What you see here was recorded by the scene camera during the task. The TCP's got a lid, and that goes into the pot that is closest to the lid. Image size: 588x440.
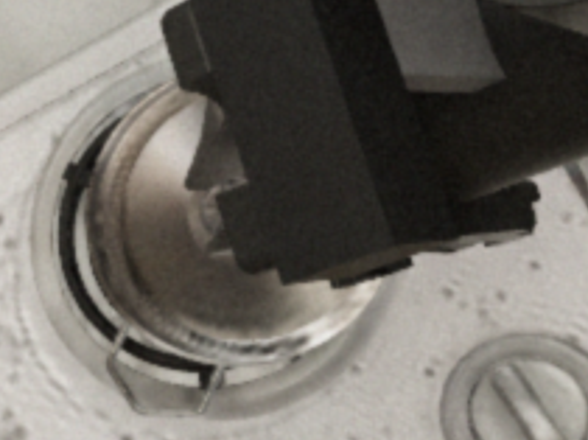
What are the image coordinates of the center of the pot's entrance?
[235, 210]
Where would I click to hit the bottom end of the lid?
[243, 215]
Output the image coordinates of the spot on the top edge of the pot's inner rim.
[228, 66]
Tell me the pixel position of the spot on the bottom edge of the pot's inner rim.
[242, 360]
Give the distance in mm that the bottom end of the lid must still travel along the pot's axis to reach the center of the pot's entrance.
Unclear when looking along the axis: probably 0 to 47 mm. A side view would settle it.
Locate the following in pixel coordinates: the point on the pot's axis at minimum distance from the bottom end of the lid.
[231, 207]
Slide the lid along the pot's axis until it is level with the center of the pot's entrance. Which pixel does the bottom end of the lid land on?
[247, 218]
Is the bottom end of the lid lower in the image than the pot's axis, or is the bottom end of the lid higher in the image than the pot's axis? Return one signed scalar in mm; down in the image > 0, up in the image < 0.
3
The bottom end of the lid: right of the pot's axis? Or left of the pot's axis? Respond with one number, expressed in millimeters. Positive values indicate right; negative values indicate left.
4
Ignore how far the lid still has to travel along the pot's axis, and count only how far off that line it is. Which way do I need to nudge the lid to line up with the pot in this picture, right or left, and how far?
Left, 4 mm
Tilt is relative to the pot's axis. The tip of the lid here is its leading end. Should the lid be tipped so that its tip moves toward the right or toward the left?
Its tip should move toward the left.
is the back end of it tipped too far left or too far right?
left
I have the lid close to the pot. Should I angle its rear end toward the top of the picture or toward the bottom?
Top
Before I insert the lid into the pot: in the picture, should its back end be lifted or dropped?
Lifted
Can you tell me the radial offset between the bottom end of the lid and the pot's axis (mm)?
5 mm
